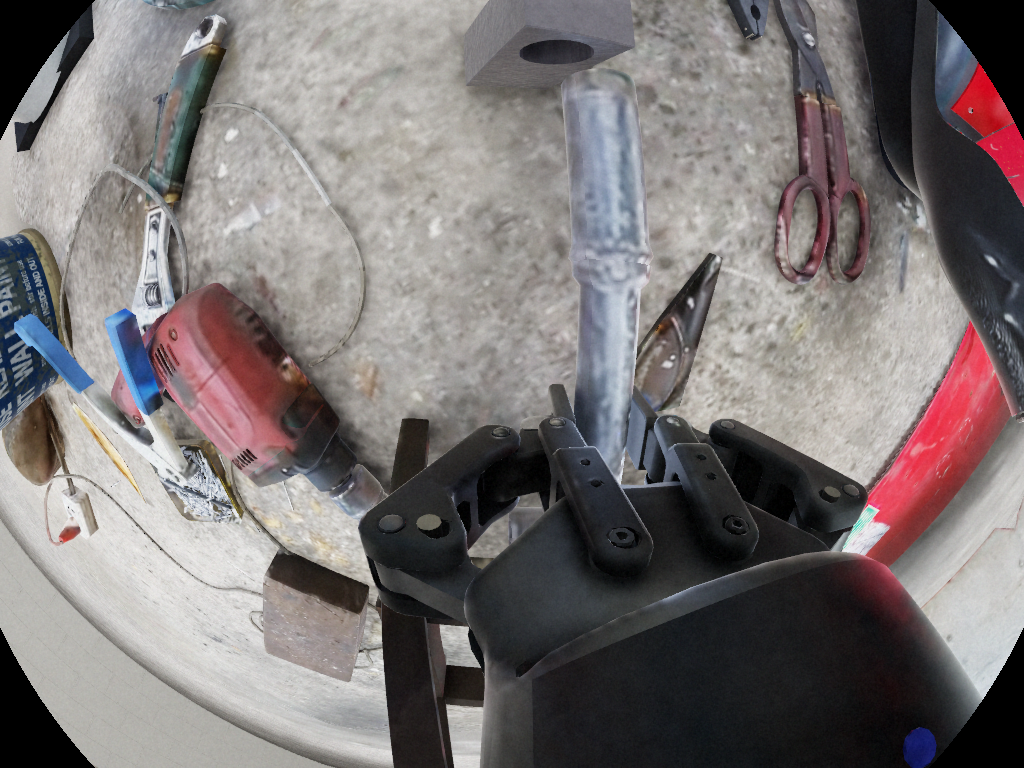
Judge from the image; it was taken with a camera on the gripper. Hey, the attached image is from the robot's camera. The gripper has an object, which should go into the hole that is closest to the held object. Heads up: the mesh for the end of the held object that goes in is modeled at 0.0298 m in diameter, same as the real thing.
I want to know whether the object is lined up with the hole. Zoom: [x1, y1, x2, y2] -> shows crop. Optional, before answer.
[340, 0, 790, 450]
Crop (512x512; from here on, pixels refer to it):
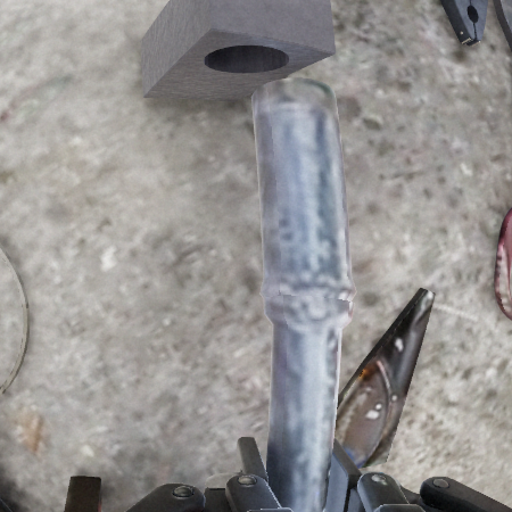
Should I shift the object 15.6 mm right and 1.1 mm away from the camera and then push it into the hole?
Not yet. That move goes the wrong way. Swing the object's rear end 3 degrees left and 13 degrees away from the camera, pivoting on its leading end. Shift the object 15.6 mm left and 1.1 mm away from the camera. Then guide it straight in.
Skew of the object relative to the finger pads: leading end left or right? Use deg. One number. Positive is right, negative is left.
-3
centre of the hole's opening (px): [246, 60]
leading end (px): [293, 98]
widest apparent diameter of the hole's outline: 86 px
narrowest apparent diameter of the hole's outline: 28 px
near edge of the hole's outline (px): [243, 45]
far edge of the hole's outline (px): [249, 73]
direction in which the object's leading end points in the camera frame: [-0.05, -0.97, -0.24]
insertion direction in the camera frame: [-0.05, -0.89, -0.45]
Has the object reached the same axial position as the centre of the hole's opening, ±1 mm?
no
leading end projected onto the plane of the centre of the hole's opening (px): [290, 58]
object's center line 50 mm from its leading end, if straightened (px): [297, 230]
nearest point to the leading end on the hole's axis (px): [248, 99]
